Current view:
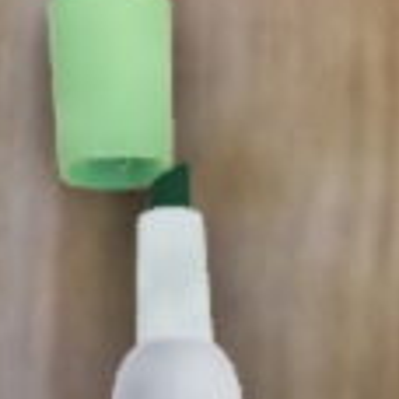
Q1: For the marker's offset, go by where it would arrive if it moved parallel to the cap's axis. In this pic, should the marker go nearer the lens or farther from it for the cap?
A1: Farther
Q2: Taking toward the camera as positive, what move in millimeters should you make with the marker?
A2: -16 mm
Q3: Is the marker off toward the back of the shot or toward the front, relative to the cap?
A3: Toward the front
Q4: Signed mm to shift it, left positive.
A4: 8 mm
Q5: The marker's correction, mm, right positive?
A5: -8 mm
